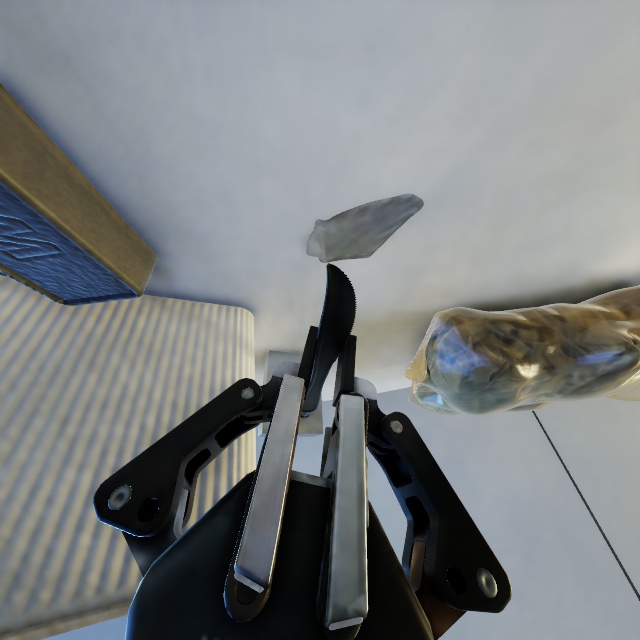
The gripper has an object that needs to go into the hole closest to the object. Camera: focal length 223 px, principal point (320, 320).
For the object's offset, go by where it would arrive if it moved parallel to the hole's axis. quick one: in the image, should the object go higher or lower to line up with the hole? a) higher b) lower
b

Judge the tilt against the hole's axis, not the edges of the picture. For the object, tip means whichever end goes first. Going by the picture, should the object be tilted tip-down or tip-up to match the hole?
tip-up

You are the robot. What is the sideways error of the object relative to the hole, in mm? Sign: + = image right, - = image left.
+4 mm

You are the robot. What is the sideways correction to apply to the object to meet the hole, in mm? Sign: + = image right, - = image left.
-4 mm

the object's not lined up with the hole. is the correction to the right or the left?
to the left

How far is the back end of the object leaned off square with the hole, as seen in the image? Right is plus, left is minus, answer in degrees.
-14°

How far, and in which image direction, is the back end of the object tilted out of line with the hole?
14° to the left

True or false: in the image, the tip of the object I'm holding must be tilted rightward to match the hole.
False
